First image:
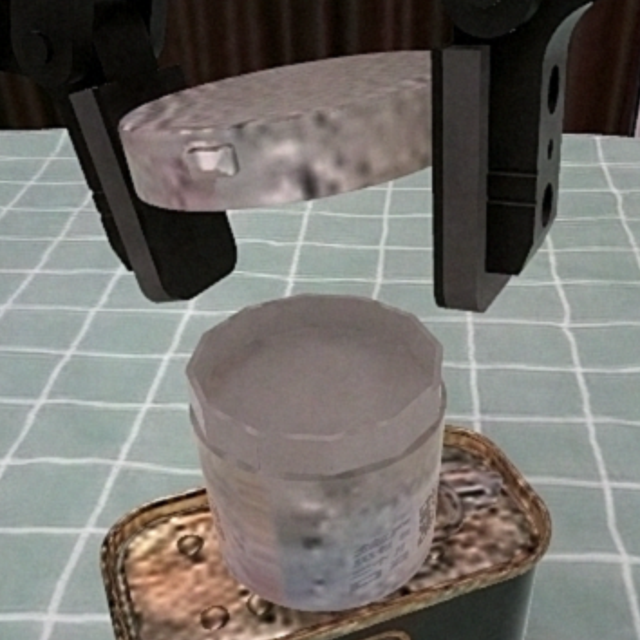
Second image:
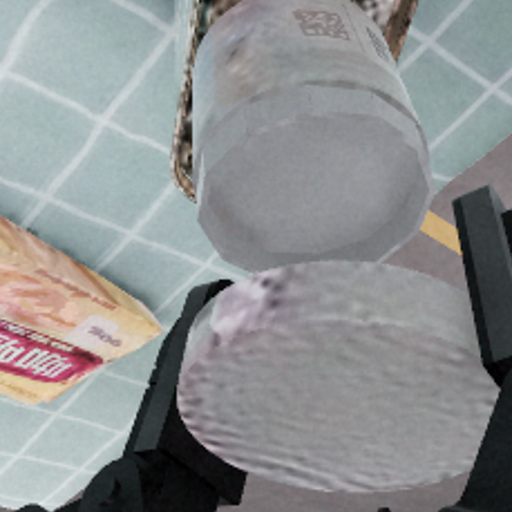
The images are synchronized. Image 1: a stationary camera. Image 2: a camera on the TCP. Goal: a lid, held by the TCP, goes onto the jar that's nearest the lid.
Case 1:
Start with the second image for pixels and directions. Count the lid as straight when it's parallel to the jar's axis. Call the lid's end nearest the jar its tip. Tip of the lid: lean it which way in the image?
Left
